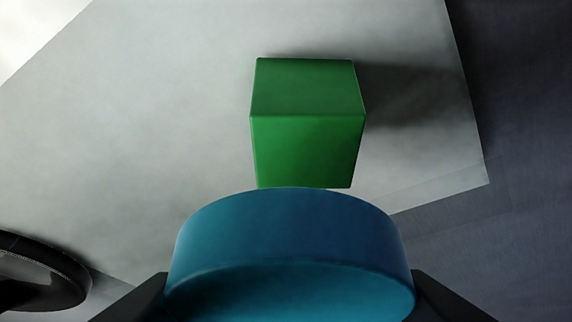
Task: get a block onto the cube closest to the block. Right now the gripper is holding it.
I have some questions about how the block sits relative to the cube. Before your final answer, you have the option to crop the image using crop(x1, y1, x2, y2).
crop(140, 22, 440, 322)
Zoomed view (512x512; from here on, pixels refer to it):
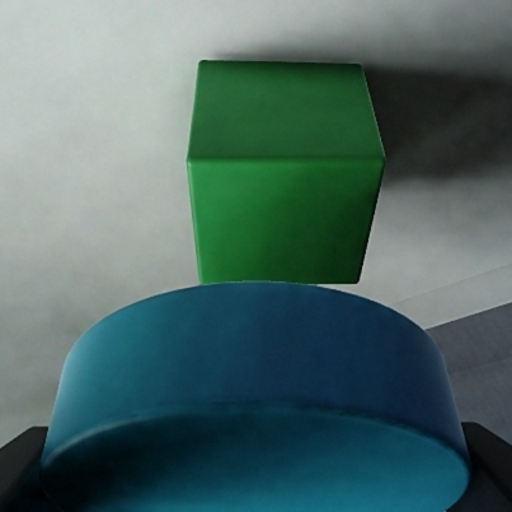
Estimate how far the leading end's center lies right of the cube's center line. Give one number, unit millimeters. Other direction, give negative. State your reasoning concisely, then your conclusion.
Leading end at [254, 390], cube at [282, 230]
Gap along the axis ≈ 19.9 mm
Pushed straight on, it lands at [253, 278]
Its miss has a component of 29.7 px left
Scale that way ≈ 6.39 px/mm
Offset = 29.7 / 6.39 = 4.6 mm
So: -4.6
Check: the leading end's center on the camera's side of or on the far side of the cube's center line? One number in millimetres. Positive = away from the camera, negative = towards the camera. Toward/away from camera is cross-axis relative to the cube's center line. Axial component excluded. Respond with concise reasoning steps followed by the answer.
Leading end at [254, 390], cube at [282, 230]
Gap along the axis ≈ 19.9 mm
Pushed straight on, it lands at [253, 278]
Its miss has a component of 47.2 px away from the camera
Scale that way ≈ 4.21 px/mm
Offset = 47.2 / 4.21 = 11.2 mm
So: 11.2
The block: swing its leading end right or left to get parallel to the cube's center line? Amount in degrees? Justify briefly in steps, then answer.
Leading end at [254, 390]
10 mm back along its center line: [254, 463]
If it were straight, that would be at [254, 462]
The difference has a component of 0.3 px right
At about 7.83 px/mm, that's 0.3 / 7.83 = 0.0 mm
Its back end leans asin(0.0 / 10) = 0° that way
So: 0 deg
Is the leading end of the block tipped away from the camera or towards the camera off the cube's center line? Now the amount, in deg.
towards, 1 deg
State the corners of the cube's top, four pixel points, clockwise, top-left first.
[183, 158], [390, 159], [360, 287], [197, 287]
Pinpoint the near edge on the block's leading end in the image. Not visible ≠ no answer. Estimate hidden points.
[245, 277]
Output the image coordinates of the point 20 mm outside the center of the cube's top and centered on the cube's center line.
[288, 347]
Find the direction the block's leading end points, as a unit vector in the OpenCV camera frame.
[0.00, -0.75, 0.67]
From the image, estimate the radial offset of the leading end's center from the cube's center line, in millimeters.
12.1 mm
